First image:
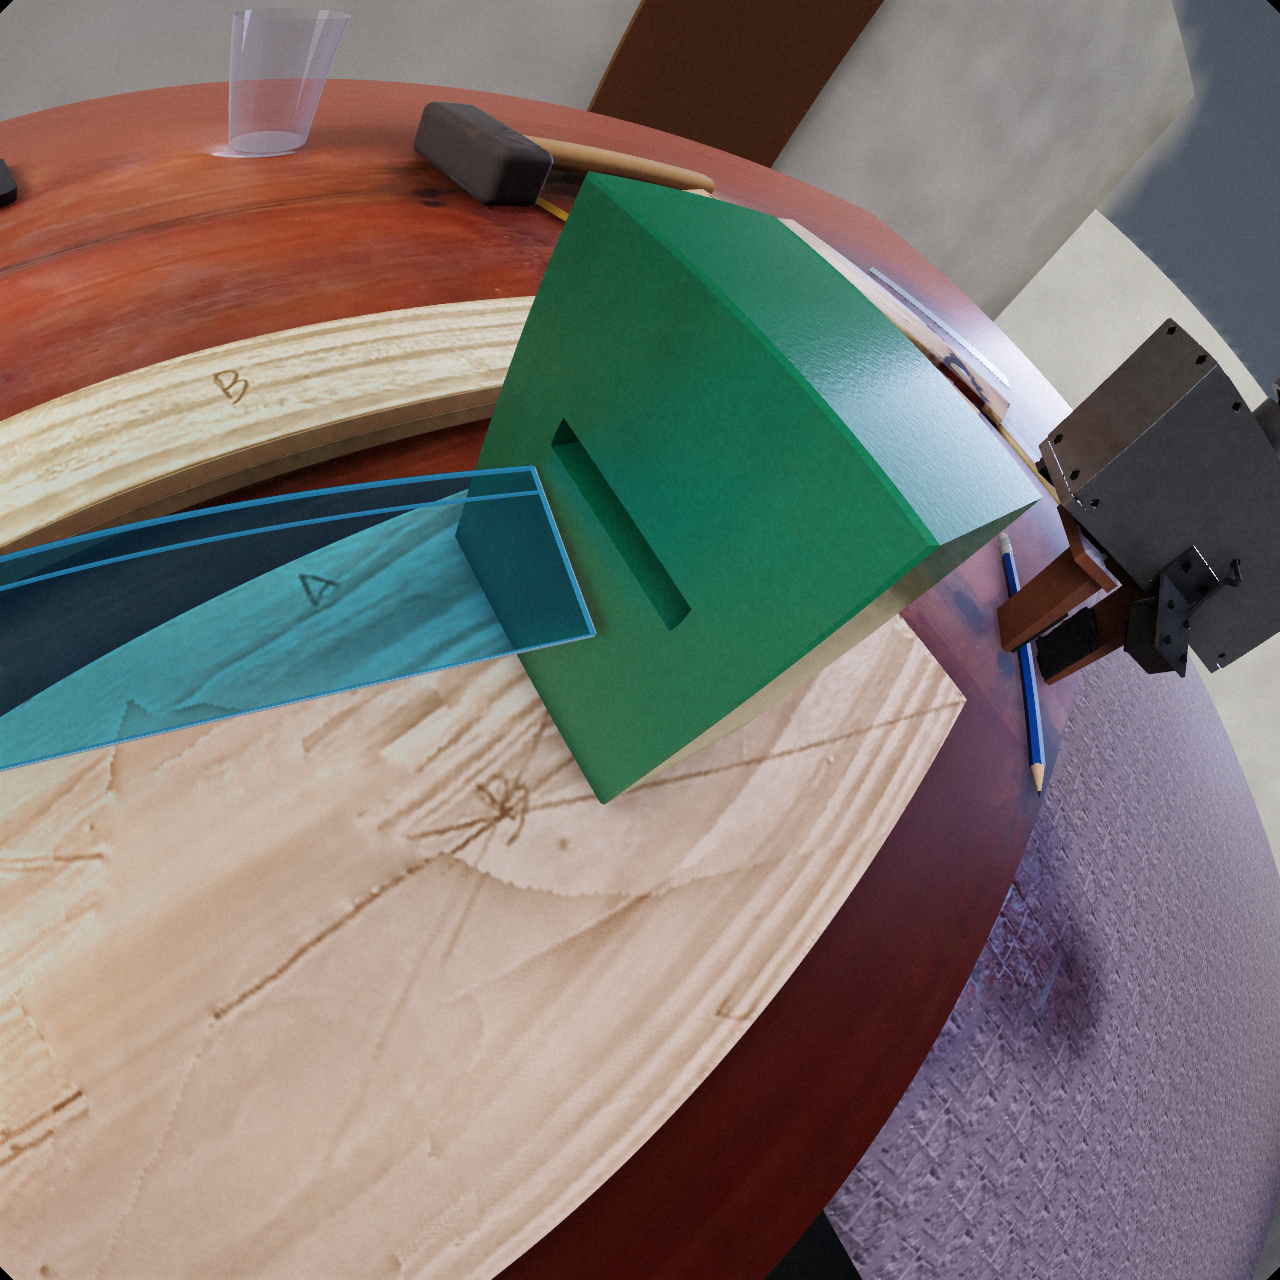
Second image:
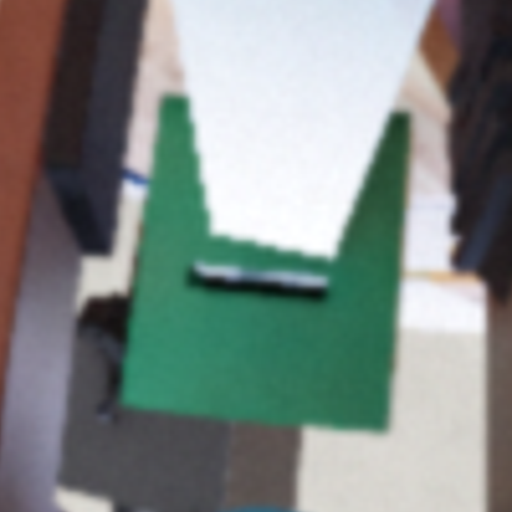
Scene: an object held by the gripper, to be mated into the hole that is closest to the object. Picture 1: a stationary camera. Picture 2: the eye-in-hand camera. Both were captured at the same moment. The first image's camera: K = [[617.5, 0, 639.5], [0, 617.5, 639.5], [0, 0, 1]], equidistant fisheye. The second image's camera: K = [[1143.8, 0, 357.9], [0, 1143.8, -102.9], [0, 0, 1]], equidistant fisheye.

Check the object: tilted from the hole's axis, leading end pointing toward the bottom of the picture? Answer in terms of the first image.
yes
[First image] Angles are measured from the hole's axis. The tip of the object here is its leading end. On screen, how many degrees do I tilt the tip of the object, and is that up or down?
6°, up
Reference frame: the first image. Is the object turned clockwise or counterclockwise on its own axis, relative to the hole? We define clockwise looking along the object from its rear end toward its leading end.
clockwise
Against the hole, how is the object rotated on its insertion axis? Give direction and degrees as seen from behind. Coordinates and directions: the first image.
Clockwise 6°
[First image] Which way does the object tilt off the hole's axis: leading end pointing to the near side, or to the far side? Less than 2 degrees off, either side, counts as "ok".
near side
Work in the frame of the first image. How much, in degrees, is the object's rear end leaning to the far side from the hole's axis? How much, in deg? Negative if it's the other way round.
6
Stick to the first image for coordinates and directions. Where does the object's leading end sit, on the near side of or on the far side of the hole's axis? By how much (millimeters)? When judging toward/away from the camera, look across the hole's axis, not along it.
11.4 mm to the far side
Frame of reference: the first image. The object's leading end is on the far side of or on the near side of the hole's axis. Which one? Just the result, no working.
far side
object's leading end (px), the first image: x=564, y=545
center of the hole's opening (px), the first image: x=613, y=518
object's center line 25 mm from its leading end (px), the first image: x=416, y=567
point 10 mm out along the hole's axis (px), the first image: x=559, y=531
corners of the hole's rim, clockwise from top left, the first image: x=562, y=416, x=692, y=610, x=670, y=633, x=550, y=444
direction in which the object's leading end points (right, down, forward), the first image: [0.84, -0.19, 0.51]
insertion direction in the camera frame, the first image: [0.76, -0.30, 0.58]
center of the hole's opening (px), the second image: x=256, y=282
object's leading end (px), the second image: x=272, y=243
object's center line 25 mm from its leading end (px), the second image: x=274, y=226
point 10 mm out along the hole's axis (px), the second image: x=250, y=278
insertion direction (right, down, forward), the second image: [0.05, 0.44, 0.90]
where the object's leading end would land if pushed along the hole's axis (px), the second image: x=274, y=245
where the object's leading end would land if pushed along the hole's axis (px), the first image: x=577, y=541
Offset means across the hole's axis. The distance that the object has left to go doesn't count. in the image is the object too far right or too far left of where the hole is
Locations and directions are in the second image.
too far right
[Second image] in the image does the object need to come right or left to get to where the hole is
left
